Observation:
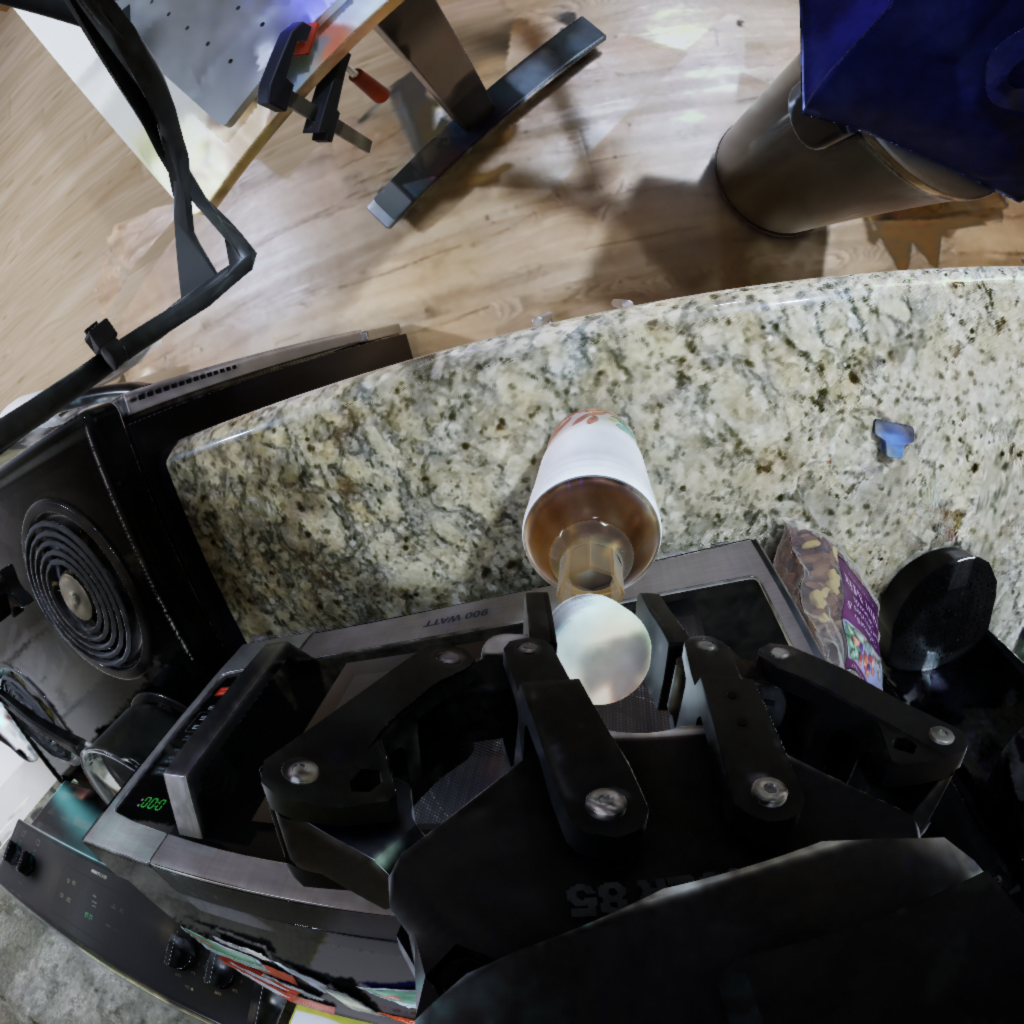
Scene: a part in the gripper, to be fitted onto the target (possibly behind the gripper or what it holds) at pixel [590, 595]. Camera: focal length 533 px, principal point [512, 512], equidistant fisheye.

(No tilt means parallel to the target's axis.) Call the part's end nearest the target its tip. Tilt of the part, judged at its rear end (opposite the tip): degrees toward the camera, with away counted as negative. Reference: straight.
22°

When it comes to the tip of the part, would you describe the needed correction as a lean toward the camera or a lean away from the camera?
Toward

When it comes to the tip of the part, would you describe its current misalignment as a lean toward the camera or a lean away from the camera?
Away

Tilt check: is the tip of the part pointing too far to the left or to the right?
left
